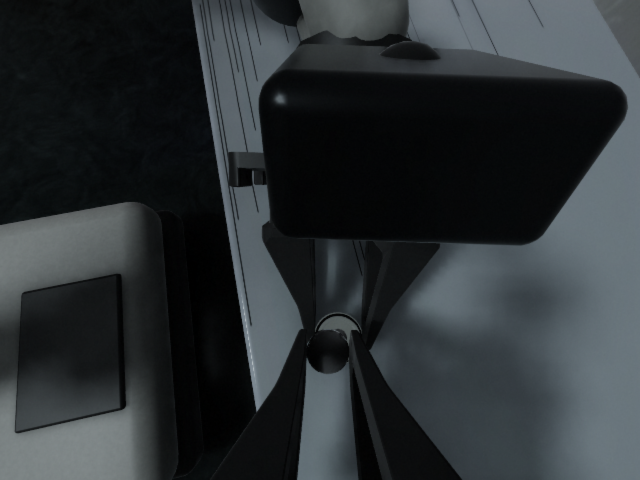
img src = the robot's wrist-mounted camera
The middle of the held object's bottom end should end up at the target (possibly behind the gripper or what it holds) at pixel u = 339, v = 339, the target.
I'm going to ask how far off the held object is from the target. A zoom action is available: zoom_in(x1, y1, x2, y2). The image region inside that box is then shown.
zoom_in(280, 270, 400, 390)
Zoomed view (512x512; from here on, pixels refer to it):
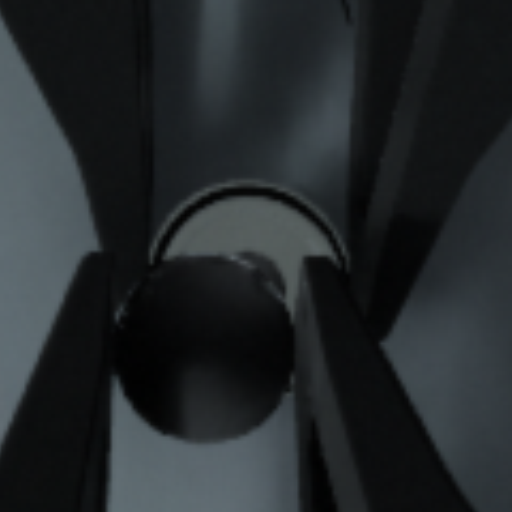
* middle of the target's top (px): (252, 295)
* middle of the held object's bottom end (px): (203, 341)
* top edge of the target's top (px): (250, 197)
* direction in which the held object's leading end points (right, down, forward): [-0.01, 0.11, 0.99]
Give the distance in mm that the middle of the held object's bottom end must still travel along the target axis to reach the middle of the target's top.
Can't tell exactly from nearly end-on: about 23 to 41 mm. A look from the side would help.
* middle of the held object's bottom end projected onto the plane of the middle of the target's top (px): (195, 309)
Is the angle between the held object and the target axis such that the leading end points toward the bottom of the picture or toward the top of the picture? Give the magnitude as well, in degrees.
Can't tell exactly from this view: probably between 34.0° up and 6.0° down. A closer look or another angle would help.
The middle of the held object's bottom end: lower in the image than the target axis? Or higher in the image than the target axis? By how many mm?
2 mm lower
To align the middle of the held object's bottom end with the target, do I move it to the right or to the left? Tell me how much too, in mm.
8 mm right
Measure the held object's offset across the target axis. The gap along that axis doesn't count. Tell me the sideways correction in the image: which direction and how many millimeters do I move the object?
Right, 8 mm
